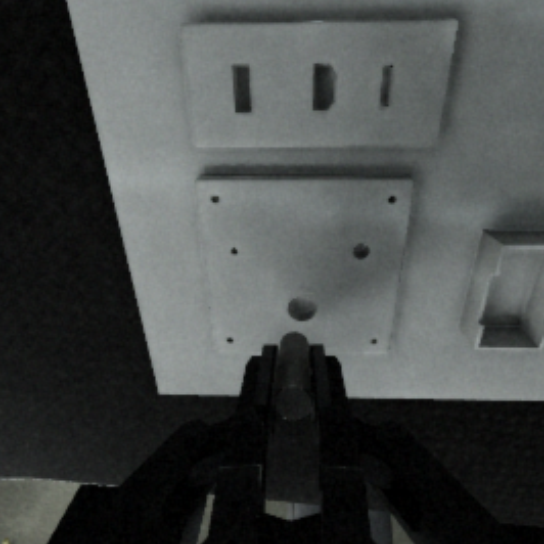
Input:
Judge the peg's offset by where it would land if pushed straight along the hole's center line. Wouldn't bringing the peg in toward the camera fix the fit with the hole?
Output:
Yes

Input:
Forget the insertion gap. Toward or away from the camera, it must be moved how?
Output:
Toward the camera

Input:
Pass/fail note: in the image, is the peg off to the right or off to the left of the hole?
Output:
Off to the left

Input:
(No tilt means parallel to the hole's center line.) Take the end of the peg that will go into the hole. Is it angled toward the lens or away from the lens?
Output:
Away from the lens
